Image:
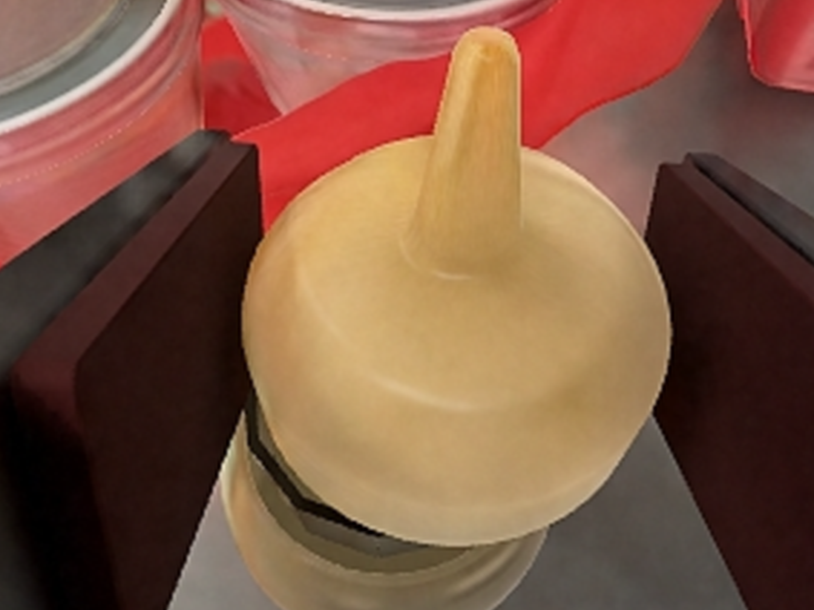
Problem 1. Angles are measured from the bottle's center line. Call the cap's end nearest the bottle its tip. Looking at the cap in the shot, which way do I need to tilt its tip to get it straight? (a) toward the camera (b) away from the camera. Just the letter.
b
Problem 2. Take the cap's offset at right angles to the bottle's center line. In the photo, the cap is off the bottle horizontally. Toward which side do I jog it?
The left side
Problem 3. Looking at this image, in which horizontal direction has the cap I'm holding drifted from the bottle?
To the right.
